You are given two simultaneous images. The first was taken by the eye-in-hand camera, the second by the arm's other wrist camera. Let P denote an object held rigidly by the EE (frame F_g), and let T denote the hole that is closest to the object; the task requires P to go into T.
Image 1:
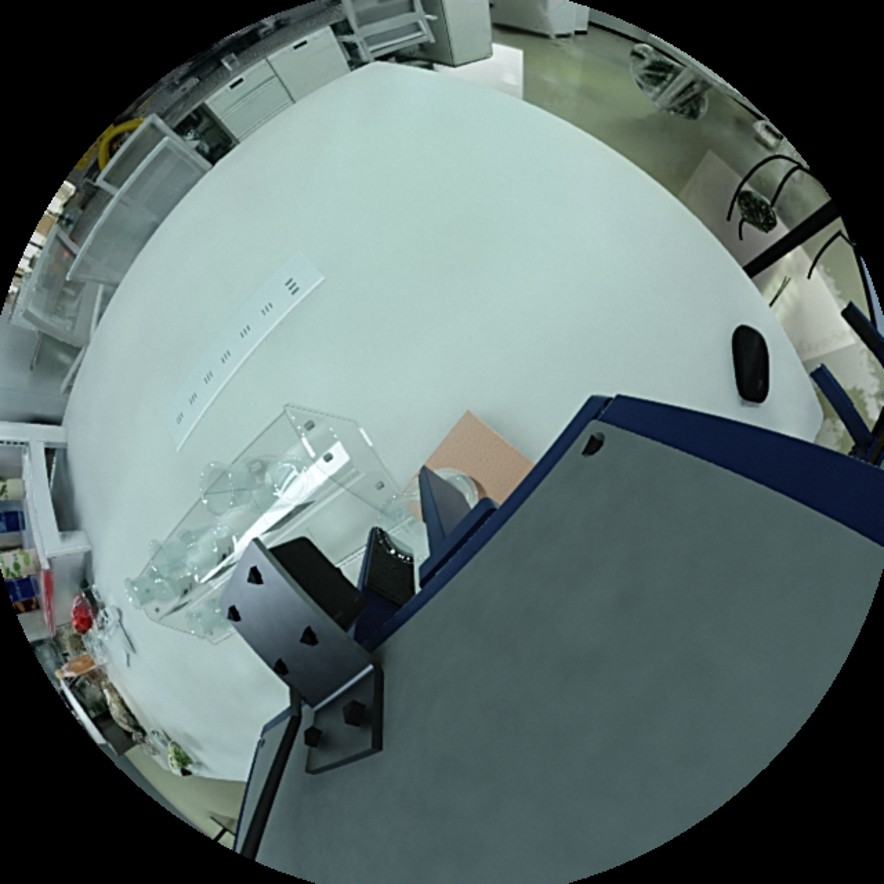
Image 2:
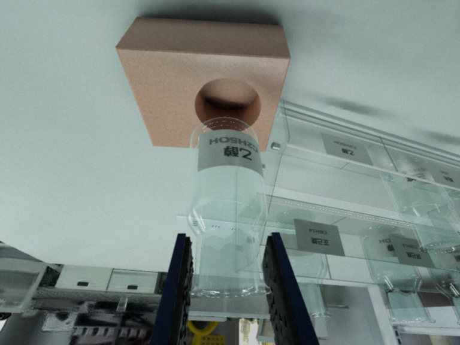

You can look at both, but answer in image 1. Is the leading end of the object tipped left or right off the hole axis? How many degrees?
Right, 4.9 degrees

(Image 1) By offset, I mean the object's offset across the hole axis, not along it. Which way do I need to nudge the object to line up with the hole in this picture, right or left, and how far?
Right, 6.7 mm

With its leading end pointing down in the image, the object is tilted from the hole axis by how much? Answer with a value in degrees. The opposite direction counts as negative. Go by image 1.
-1.8

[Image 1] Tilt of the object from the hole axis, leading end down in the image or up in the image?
Up

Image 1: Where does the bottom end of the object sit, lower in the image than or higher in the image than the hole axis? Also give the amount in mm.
Higher, 7.2 mm
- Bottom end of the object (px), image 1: [449, 497]
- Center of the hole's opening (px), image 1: [460, 502]
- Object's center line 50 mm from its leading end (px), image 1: [431, 511]
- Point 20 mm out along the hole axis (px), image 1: [458, 506]
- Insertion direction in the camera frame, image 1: [0.14, 0.04, 0.99]
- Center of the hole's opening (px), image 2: [227, 109]
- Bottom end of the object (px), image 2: [223, 140]
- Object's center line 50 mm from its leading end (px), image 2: [226, 212]
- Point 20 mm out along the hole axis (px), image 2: [226, 129]
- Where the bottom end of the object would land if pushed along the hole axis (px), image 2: [225, 120]
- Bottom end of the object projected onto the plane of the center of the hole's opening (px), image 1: [452, 493]

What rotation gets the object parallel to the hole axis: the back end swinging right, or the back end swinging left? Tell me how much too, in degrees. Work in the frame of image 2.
Left, 4.6 degrees
